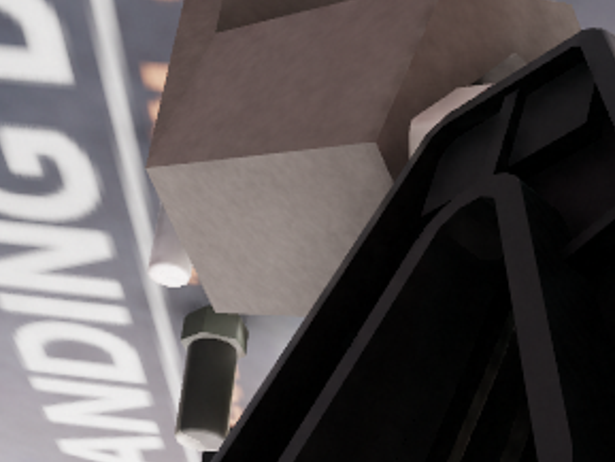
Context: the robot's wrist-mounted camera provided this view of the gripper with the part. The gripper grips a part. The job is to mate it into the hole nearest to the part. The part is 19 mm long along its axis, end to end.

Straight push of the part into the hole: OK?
Not yet. Shift the part 7 mm farther from the camera. Then guide it straight in.
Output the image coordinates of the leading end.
(451, 163)
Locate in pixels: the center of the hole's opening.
(516, 151)
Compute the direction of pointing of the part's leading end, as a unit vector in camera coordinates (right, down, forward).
[-0.70, 0.10, 0.71]
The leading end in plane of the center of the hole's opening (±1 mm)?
yes
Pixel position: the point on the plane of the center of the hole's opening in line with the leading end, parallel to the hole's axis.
(448, 163)
